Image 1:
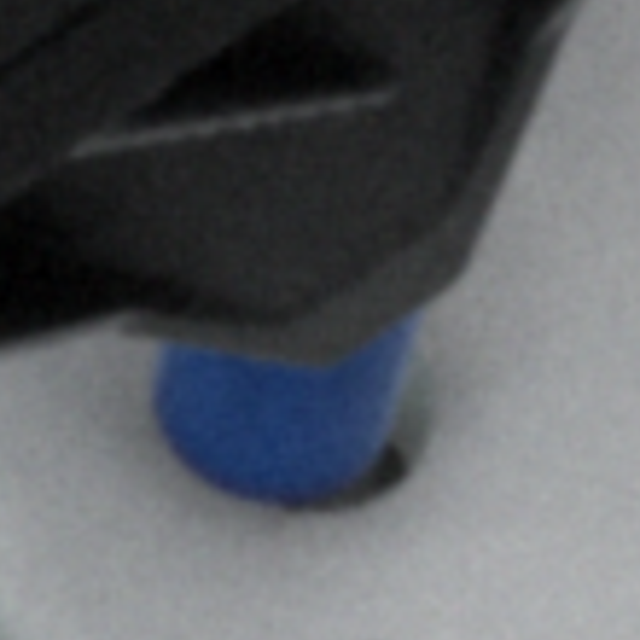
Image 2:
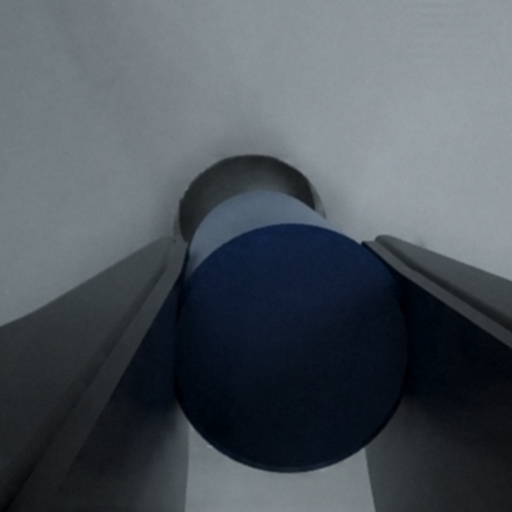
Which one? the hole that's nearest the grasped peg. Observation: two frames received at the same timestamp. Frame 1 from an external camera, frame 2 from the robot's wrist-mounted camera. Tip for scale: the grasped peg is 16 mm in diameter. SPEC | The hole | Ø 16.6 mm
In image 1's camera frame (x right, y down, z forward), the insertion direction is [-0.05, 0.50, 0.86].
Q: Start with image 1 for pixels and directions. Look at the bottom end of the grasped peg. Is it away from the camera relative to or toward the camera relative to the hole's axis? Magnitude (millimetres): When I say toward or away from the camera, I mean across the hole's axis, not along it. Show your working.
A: Leading end at [271, 403], hole at [308, 398]
Gap along the axis ≈ 2.9 mm
Pushed straight in, it lands at [268, 425]
Its miss has a component of 32.1 px toward the camera
Scale that way ≈ 13.08 px/mm
Offset = 32.1 / 13.08 = 2.5 mm
Answer: Toward, 2.5 mm
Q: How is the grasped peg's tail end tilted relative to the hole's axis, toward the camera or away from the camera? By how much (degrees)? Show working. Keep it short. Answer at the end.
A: If it were straight, the grasped peg would be seen about 31° from end-on
It's seen about 32° from end-on
Its tail end leans 32 - 31 = 1° away from the camera, so its leading end points toward the camera
Answer: Away, 1°
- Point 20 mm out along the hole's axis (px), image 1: [333, 240]
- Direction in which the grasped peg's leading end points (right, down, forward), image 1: [-0.10, 0.52, 0.85]
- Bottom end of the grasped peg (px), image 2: [261, 263]
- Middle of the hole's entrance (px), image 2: [250, 231]
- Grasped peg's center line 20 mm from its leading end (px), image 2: [270, 288]
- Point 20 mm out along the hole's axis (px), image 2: [256, 261]
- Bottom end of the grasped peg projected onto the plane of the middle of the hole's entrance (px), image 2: [260, 259]
